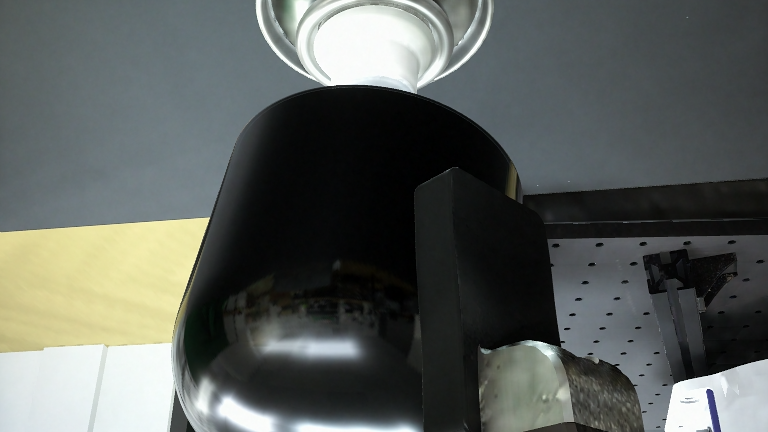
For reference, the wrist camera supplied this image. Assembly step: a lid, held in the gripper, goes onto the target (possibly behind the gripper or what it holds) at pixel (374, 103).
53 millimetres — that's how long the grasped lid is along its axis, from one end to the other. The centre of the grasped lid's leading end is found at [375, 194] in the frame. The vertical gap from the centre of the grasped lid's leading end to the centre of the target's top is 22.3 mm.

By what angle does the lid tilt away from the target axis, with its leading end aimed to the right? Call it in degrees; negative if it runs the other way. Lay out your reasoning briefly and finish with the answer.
Leading end at [375, 194]
30 mm back along its center line: [346, 337]
If it were straight, that would be at [374, 350]
The difference has a component of 27.7 px to the left
At about 6.26 px/mm, that's 27.7 / 6.26 = 4.4 mm
Its tail end leans asin(4.4 / 30) = 8° that way, so its leading end points to the right
Answer: 8

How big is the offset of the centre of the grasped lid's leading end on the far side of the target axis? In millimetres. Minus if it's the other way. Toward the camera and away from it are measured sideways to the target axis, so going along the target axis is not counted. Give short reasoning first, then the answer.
Leading end at [375, 194], target at [374, 103]
Gap along the axis ≈ 22.3 mm
Pushed straight on, it lands at [375, 98]
Its miss has a component of 5.0 px nearer to the camera
Scale that way ≈ 3.25 px/mm
Offset = 5.0 / 3.25 = 1.5 mm
Answer: -1.5

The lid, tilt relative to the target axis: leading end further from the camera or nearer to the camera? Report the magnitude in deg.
further, 8 deg

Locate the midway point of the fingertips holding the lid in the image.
[357, 247]

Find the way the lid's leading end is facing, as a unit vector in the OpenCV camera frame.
[0.14, -0.77, 0.62]
